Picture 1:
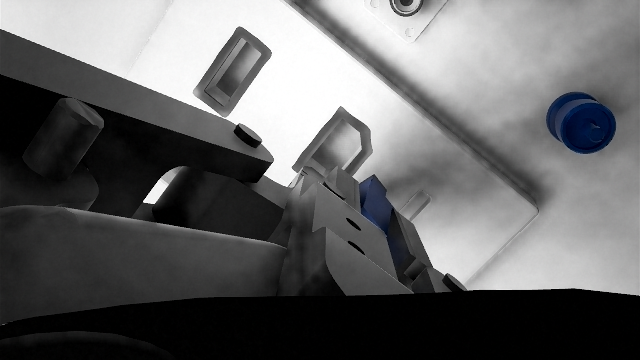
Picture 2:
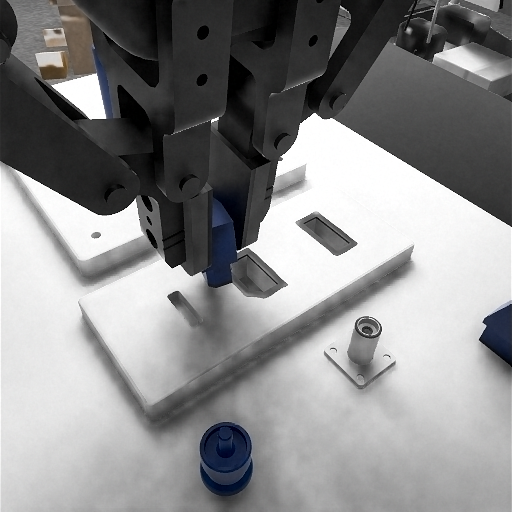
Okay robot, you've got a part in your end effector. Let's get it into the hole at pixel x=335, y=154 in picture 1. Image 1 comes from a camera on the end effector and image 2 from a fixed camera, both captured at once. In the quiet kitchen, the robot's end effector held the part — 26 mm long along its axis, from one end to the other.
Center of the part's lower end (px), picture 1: (359, 199)
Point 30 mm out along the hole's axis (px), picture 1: (318, 186)
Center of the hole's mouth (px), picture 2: (251, 274)
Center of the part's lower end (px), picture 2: (213, 271)
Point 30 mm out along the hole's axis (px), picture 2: (252, 209)
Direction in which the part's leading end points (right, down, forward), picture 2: [0.07, 0.76, 0.65]
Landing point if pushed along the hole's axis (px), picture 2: (214, 282)
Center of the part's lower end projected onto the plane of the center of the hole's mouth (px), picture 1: (361, 193)
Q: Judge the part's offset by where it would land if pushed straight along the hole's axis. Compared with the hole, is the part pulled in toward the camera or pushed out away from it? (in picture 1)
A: Pushed out
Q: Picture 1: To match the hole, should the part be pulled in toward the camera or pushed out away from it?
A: Pulled in
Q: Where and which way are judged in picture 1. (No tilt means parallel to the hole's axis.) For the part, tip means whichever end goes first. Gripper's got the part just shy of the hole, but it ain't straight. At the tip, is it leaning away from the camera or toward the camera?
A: Toward
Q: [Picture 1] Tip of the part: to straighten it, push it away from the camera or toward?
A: Away
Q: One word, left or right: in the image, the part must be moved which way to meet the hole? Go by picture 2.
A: right
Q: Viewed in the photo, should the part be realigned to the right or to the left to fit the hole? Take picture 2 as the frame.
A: Right
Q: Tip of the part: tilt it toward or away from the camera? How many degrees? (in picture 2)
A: Away, 4°
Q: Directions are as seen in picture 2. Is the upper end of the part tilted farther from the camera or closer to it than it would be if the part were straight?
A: farther
